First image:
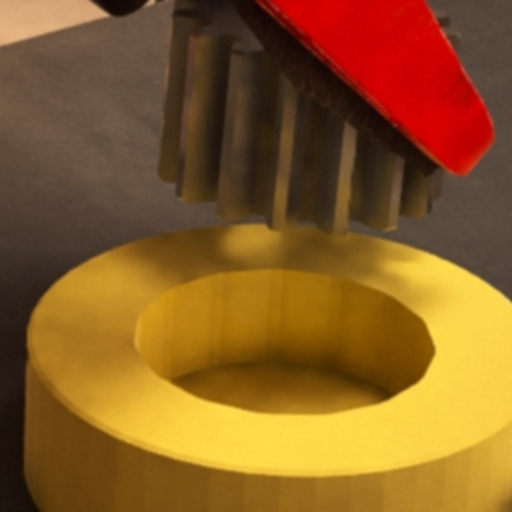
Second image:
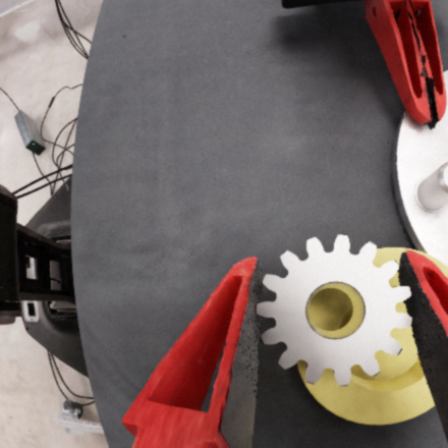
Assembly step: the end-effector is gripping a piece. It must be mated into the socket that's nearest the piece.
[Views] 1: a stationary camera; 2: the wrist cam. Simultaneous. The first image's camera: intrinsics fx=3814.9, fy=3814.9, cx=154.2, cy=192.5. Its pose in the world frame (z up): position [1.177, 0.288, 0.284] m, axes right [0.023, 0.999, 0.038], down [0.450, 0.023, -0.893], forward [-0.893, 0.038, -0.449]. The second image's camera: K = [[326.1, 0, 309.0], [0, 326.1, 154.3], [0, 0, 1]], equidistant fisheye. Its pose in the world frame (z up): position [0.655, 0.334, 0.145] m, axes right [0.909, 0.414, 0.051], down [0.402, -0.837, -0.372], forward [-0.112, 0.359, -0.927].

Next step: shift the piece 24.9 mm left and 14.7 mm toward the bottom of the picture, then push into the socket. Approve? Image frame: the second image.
Not yet. That move goes the wrong way. Tilt the piece's rear end 3.7° right and 4.7° toward the bottom of the picture, pivoting on its leading end. Shift the piece 24.9 mm right and 14.7 mm toward the bottom of the picture. Then guide it straight in.
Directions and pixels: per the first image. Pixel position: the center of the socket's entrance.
(284, 339)
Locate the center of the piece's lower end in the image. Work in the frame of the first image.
(298, 182)
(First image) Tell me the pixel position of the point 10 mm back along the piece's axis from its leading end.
(305, 119)
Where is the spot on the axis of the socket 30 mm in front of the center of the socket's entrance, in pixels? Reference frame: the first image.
(296, 151)
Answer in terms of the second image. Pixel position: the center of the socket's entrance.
(392, 340)
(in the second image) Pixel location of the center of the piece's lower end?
(330, 309)
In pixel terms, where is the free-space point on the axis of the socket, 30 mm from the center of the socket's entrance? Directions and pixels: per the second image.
(422, 356)
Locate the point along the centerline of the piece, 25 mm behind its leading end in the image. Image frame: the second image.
(335, 310)
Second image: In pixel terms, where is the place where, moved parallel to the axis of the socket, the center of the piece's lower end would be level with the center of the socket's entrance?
(327, 306)
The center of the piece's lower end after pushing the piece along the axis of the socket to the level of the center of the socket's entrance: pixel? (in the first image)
(294, 247)
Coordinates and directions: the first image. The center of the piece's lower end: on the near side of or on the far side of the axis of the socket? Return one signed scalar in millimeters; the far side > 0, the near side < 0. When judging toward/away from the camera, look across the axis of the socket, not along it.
28.9
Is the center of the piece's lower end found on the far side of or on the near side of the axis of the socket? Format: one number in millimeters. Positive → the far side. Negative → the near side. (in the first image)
28.9
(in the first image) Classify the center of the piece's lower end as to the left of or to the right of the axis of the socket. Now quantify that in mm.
right, 0.7 mm
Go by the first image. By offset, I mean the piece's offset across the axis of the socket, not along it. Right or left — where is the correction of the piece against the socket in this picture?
Left
